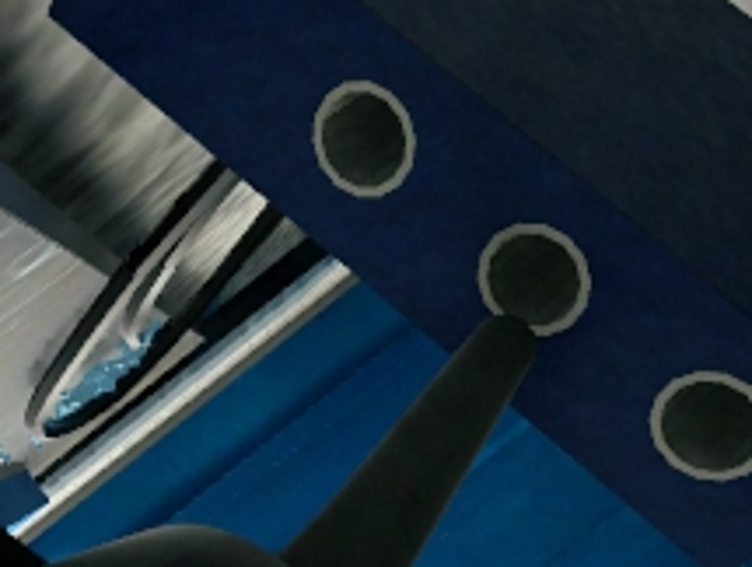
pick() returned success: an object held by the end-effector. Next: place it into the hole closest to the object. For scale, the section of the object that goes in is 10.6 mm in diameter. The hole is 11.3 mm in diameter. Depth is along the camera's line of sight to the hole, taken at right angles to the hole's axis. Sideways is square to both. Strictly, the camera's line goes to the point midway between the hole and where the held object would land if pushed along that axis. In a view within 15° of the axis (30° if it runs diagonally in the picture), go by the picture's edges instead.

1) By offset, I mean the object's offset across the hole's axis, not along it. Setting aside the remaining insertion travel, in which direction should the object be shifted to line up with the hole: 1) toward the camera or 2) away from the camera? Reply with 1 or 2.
1
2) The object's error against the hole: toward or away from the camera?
Away
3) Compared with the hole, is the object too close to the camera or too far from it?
Too far
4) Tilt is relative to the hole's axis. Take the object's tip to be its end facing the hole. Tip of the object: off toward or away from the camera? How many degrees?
Away, 2.7°
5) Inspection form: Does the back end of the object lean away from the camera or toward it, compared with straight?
The back end leans 2.7° toward the camera.
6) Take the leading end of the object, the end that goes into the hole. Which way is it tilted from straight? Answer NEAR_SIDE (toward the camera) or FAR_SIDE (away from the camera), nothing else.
FAR_SIDE
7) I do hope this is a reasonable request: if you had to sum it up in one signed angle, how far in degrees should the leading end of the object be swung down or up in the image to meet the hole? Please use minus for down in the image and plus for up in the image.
-7.1°
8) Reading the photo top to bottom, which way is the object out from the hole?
Toward the bottom
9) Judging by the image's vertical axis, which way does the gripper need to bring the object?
Up
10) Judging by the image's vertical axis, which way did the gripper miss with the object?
Down
